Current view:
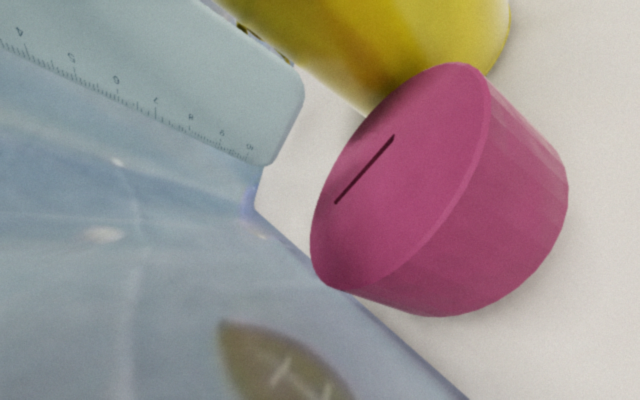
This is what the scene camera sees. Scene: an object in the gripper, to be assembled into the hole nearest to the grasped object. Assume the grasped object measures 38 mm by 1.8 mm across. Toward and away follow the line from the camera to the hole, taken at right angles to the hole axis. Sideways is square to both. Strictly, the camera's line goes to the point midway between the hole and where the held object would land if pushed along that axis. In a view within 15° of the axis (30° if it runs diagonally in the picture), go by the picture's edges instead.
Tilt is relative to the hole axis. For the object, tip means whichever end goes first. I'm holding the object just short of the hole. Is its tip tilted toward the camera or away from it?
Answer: Away from the camera.
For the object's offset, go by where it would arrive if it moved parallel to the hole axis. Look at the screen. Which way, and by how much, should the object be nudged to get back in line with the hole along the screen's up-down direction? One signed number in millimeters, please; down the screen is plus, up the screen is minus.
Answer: -0.7 mm
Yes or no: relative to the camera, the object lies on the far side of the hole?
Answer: No
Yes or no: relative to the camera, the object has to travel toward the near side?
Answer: No
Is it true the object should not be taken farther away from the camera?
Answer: No
